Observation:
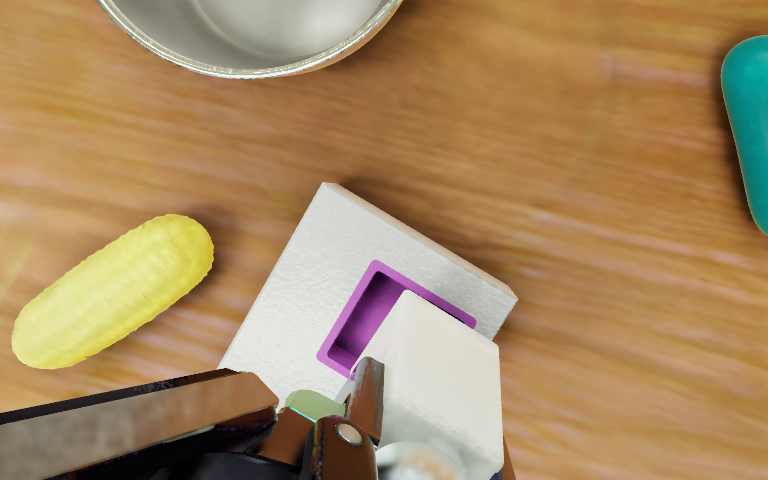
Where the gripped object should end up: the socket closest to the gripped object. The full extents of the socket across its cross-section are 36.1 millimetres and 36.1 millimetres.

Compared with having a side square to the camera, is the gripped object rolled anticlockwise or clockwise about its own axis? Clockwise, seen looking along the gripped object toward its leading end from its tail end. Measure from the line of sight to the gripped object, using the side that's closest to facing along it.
clockwise
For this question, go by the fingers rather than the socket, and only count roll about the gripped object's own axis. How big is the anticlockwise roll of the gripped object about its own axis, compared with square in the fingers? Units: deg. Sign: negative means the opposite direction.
-1
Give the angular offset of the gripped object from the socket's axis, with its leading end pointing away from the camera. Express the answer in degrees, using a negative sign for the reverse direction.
-9
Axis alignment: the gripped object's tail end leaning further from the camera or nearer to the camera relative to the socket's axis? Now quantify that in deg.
further, 9°
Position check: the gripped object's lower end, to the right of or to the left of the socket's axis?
right
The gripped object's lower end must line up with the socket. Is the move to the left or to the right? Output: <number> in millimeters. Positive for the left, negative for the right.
10
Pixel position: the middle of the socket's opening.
(394, 339)
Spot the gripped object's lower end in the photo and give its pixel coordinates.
(423, 358)
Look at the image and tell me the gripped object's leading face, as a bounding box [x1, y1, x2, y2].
[349, 286, 500, 426]
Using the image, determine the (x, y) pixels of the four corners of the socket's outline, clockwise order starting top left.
(376, 269), (466, 323), (412, 408), (325, 355)
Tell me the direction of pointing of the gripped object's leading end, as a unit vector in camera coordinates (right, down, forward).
[0.11, -0.24, 0.96]
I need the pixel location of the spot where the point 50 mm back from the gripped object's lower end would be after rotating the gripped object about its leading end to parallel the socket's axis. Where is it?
(418, 426)
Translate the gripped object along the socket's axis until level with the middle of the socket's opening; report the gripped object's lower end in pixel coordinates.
(424, 344)
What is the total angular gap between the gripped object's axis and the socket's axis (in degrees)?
9°
